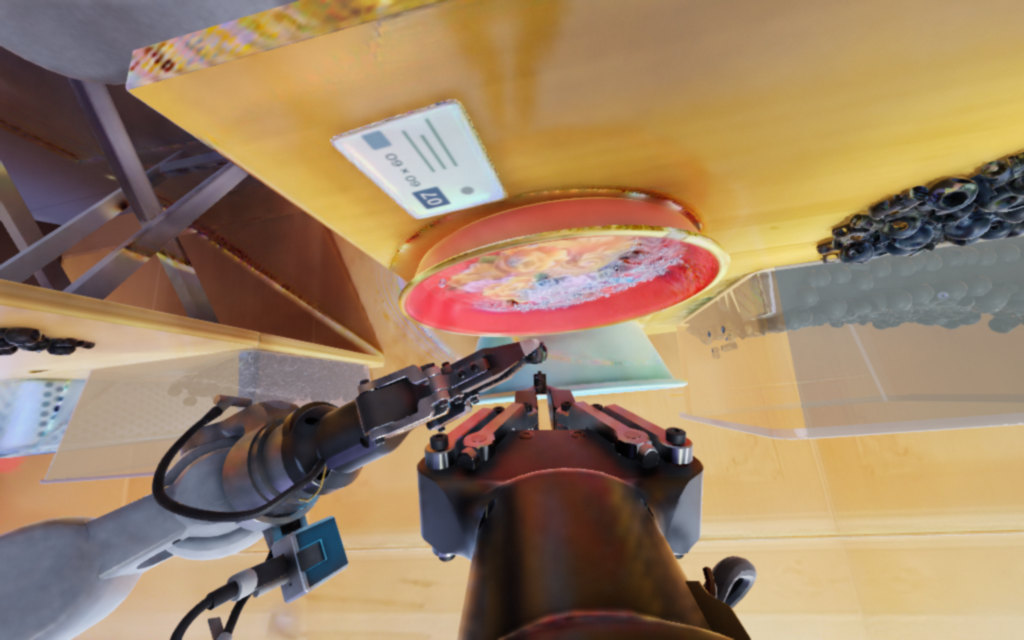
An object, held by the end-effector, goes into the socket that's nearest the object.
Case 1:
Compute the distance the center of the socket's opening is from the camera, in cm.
24.0 cm

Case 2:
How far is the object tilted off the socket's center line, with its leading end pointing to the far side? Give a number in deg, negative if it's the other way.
3

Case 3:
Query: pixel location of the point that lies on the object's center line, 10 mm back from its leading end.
[540, 386]

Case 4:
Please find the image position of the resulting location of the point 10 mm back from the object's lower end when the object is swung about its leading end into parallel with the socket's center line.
[541, 386]

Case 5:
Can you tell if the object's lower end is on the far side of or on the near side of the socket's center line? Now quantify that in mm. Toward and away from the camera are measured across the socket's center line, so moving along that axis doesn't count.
Can't tell exactly from this view: somewhere between 13.0 mm to the near side and 14.0 mm to the far side. A closer look or another angle would help.

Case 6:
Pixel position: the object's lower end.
[539, 371]

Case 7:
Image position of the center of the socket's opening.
[535, 363]

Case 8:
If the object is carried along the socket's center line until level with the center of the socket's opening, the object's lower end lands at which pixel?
[538, 361]

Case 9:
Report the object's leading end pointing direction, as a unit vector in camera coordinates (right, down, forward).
[-0.03, -0.96, 0.28]

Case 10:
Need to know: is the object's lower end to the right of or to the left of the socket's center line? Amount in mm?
2.0 mm right
